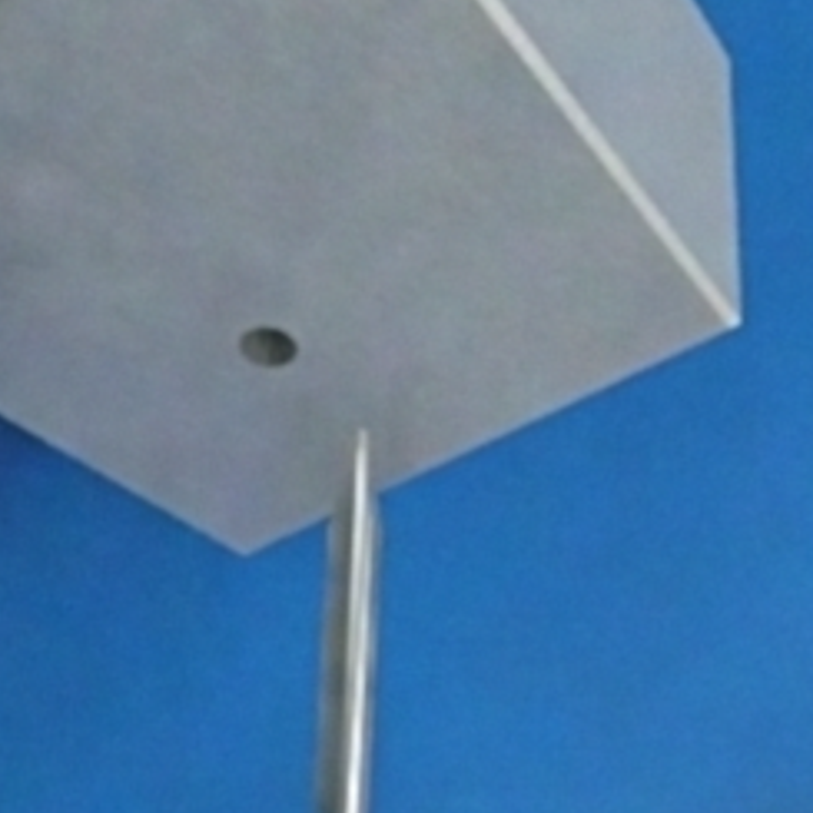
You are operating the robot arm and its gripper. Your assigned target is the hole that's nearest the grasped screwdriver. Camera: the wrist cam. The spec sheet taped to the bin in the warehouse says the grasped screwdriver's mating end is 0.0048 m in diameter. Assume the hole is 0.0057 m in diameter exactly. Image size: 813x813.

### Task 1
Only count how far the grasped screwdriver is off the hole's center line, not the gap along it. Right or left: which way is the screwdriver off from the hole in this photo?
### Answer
It's off to the right.
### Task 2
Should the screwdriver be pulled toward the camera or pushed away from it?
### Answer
pushed
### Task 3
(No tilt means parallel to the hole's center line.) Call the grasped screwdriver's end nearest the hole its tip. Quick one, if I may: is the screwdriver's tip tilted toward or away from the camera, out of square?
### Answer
Toward
